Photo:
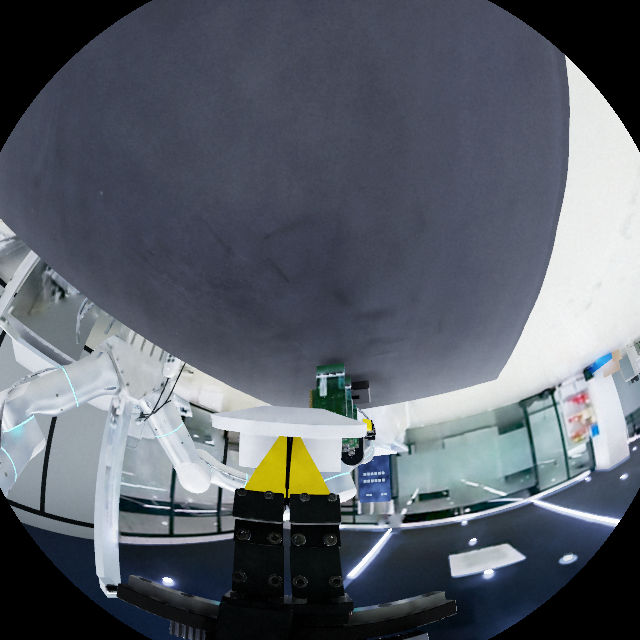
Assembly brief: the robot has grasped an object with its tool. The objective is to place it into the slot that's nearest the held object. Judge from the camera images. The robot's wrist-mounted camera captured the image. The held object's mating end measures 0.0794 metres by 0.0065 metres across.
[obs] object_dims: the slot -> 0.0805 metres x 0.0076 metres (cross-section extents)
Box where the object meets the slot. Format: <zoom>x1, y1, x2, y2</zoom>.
<zoom>50, 170, 430, 550</zoom>
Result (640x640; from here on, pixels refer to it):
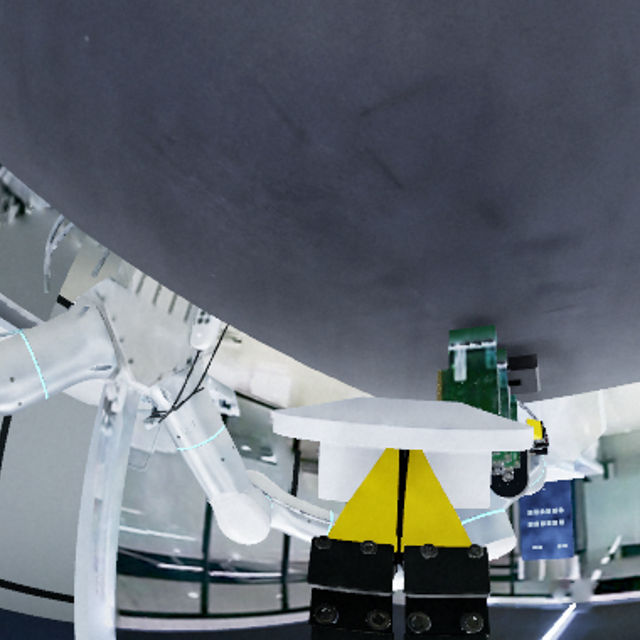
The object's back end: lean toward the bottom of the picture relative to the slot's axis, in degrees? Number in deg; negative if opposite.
-4
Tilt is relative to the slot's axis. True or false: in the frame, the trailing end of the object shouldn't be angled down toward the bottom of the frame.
False
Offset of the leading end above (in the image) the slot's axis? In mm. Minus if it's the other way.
-1
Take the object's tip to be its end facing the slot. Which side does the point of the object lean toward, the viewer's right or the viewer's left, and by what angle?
The viewer's left, 20°
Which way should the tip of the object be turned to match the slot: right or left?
Right
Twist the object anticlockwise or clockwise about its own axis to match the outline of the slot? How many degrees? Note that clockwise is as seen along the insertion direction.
Anticlockwise, 7 degrees
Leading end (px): (410, 403)
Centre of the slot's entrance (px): (489, 385)
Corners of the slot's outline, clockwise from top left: (459, 385), (520, 379), (521, 385), (459, 390)
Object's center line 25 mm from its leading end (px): (410, 405)
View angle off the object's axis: 3 degrees
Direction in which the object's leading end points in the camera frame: [-0.09, 0.31, 0.95]
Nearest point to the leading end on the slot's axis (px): (444, 404)
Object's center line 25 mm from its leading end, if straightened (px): (399, 407)
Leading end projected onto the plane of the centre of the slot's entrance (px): (468, 385)
